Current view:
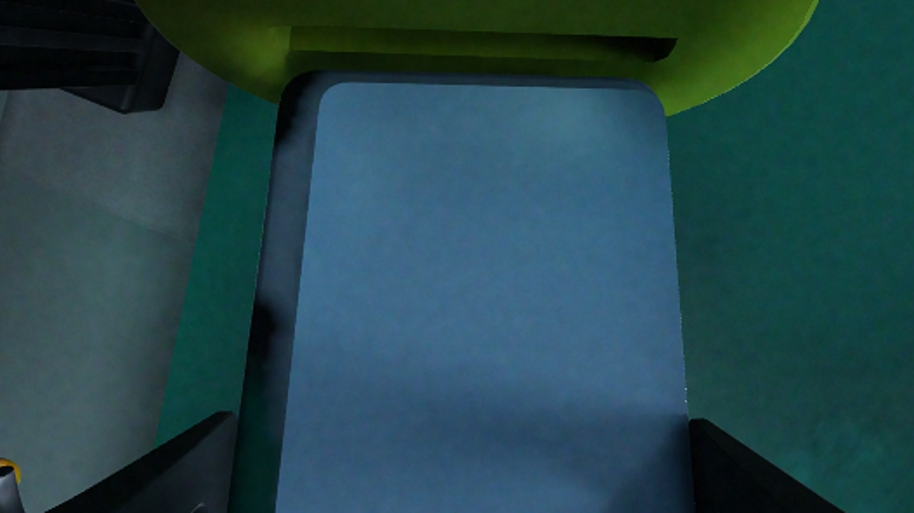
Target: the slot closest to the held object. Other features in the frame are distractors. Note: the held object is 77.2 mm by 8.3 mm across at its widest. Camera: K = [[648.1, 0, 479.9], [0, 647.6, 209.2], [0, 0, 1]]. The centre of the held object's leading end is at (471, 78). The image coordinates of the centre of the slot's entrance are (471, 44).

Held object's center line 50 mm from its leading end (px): (465, 320)
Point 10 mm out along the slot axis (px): (470, 91)
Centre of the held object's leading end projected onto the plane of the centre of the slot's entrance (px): (472, 59)
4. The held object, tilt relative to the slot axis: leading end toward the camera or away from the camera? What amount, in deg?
Away, 5 degrees
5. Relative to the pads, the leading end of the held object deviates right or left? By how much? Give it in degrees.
0 degrees
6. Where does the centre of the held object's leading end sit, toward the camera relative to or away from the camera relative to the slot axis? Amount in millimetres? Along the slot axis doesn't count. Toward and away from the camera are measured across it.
Away, 7 mm
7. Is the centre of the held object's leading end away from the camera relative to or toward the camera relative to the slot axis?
Away
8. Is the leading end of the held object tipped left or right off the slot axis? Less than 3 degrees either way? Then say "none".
none
